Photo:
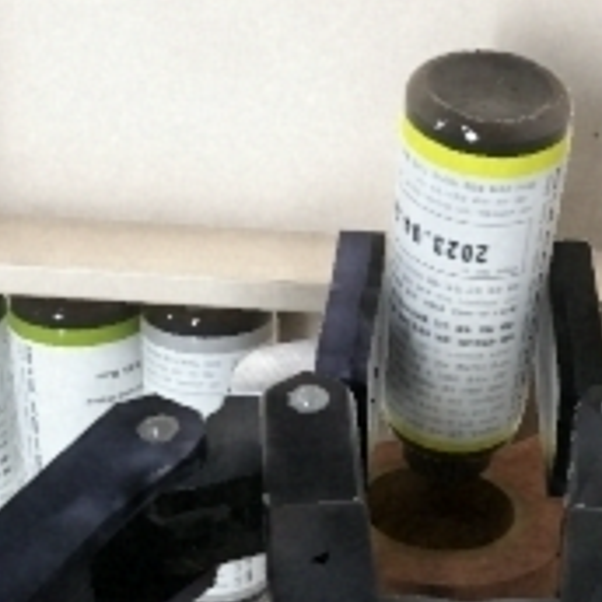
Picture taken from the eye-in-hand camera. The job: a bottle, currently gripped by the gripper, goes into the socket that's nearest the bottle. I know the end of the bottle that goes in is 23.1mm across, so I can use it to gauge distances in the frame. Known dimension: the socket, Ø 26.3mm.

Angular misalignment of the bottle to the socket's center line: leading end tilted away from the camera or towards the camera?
away
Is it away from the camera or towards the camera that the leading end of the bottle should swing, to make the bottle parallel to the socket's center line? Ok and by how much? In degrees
15° towards
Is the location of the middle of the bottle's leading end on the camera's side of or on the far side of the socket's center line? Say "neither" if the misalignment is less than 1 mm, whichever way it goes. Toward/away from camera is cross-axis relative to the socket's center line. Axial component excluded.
far side
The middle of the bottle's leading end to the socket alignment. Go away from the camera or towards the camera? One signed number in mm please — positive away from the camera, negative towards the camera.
-5.3
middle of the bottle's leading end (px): [447, 448]
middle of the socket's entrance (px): [438, 506]
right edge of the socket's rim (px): [515, 515]
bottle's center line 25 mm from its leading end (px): [460, 336]
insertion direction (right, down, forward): [-0.13, 0.88, 0.45]
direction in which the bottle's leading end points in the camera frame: [-0.11, 0.74, 0.67]
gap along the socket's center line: 8.5 mm
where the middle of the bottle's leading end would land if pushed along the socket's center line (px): [442, 490]
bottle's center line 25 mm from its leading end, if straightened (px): [464, 314]
